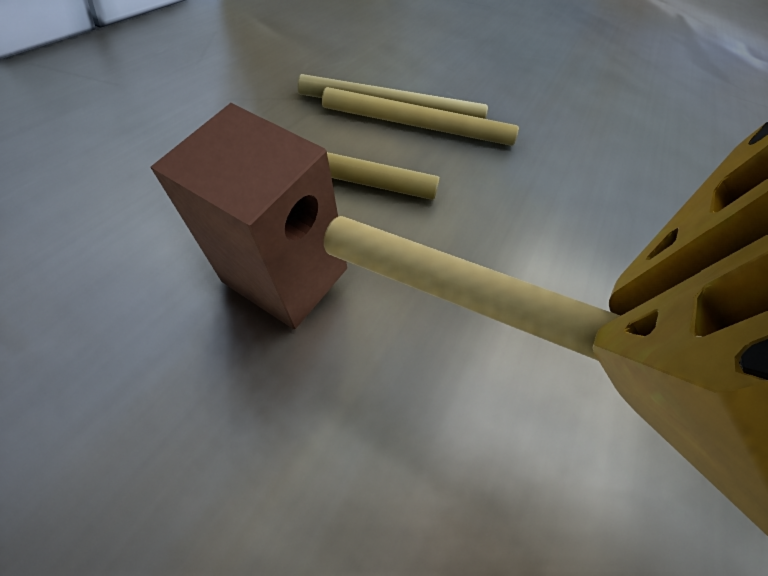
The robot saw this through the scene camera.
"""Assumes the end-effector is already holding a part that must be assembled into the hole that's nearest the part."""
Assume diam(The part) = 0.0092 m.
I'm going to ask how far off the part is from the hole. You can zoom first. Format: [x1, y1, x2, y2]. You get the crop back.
[230, 130, 450, 350]
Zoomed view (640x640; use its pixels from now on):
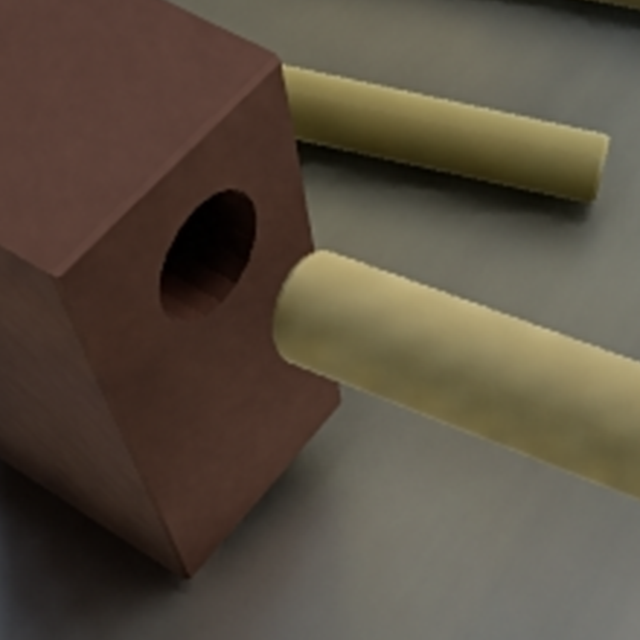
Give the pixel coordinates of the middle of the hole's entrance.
(209, 257)
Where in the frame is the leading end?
(302, 304)
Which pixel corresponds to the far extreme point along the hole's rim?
(241, 275)
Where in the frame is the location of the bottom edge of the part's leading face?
(280, 358)
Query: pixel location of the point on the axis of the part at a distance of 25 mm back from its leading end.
(591, 413)
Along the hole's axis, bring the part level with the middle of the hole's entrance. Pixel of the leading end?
(220, 258)
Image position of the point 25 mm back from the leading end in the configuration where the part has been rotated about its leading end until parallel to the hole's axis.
(574, 455)
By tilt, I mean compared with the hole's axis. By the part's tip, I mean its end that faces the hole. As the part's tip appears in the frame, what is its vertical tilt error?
Tip tilted down
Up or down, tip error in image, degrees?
Down 7.5°
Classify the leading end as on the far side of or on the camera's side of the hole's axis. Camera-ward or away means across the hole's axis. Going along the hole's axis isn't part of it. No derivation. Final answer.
far side
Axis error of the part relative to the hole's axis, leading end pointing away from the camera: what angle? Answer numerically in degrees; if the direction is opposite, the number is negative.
1.7
